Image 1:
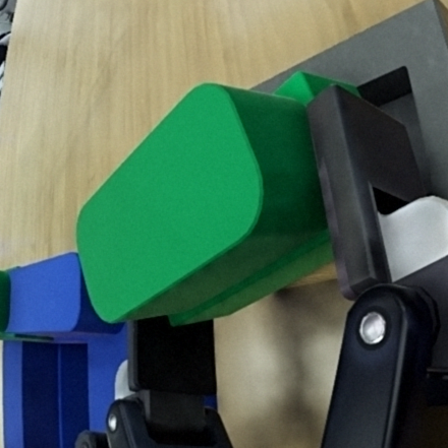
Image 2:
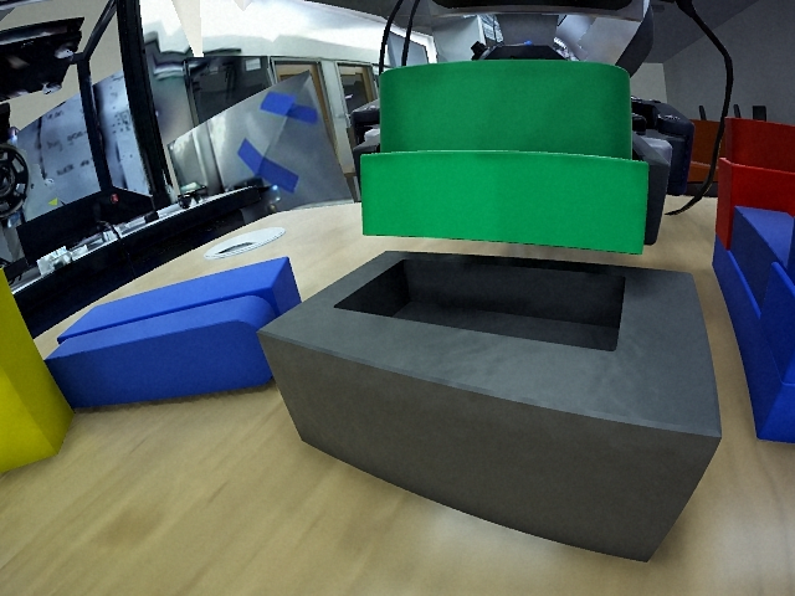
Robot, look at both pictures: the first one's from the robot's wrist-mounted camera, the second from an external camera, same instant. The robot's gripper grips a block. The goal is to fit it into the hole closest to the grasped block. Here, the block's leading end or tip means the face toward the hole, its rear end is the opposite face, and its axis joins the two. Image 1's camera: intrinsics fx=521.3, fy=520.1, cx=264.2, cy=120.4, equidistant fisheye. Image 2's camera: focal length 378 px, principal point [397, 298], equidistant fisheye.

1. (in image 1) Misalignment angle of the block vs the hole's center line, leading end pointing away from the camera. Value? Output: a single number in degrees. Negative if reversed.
2
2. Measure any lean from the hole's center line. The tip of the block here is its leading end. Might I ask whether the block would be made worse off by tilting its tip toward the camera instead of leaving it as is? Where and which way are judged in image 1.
No
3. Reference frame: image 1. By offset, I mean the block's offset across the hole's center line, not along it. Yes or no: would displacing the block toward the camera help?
No
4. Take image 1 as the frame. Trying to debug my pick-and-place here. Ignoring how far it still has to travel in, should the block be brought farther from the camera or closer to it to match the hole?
Farther
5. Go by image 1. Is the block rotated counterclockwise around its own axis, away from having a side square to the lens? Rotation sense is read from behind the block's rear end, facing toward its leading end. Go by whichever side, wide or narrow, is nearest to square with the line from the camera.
Yes
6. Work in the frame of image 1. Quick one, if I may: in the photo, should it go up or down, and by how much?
Up, 13 mm
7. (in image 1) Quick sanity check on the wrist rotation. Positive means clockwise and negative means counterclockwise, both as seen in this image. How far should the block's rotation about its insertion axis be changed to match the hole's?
13°
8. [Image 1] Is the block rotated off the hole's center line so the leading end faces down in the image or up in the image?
Up
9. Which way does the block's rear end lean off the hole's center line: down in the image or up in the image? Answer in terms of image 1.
Down
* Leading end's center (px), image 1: [284, 213]
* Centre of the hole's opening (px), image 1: [309, 166]
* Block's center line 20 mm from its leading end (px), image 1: [222, 216]
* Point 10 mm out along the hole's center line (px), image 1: [285, 157]
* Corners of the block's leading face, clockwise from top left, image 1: [191, 214], [353, 83], [418, 209], [227, 316]
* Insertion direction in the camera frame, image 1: [0.67, 0.29, 0.69]
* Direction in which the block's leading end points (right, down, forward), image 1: [0.68, 0.09, 0.72]
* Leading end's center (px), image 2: [504, 232]
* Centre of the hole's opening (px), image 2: [480, 291]
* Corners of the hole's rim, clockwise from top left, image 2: [331, 307], [403, 259], [625, 276], [615, 352]
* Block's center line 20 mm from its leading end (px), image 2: [505, 152]
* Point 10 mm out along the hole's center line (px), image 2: [476, 250]
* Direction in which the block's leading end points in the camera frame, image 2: [0.02, 0.95, 0.30]
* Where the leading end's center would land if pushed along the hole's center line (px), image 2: [506, 269]
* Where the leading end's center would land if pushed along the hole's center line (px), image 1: [309, 219]
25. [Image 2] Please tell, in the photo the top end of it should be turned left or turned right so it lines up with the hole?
left
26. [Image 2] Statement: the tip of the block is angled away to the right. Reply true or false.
false
